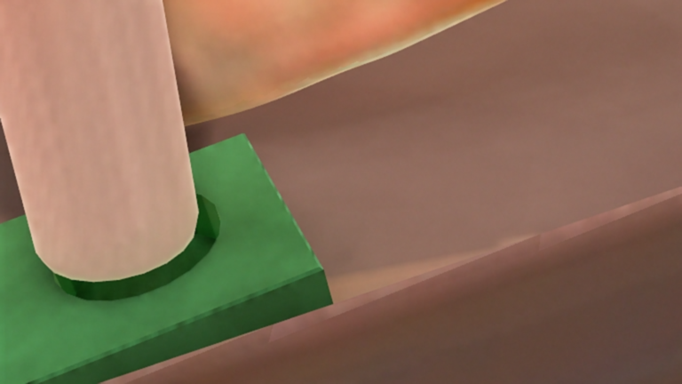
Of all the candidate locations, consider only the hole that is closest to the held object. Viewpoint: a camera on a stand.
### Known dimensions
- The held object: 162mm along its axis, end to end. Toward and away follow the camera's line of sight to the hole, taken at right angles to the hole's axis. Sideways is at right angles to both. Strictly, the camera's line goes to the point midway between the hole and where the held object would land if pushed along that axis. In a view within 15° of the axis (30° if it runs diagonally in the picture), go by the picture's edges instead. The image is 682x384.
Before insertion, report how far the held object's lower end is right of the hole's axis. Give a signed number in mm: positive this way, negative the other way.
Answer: -3.0
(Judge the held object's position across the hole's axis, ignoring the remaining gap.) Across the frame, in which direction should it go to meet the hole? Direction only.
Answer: right
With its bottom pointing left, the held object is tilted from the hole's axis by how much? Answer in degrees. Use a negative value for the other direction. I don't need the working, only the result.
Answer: 9
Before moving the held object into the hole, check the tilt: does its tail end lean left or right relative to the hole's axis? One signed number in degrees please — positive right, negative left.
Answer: 9
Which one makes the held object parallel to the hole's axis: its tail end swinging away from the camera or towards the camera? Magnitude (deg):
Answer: Towards, 3°
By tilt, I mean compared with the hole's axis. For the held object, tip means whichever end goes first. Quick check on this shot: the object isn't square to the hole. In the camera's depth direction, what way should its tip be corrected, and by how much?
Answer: Away from the camera, 3°
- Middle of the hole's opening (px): [136, 242]
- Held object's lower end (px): [119, 238]
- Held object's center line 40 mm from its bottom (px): [82, 67]
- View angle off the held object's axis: 59°
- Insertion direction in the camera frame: [0.20, 0.79, 0.59]
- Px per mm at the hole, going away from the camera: 2.7
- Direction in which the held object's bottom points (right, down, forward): [0.08, 0.86, 0.51]
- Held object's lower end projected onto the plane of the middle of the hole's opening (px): [123, 247]
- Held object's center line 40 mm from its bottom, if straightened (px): [54, 80]
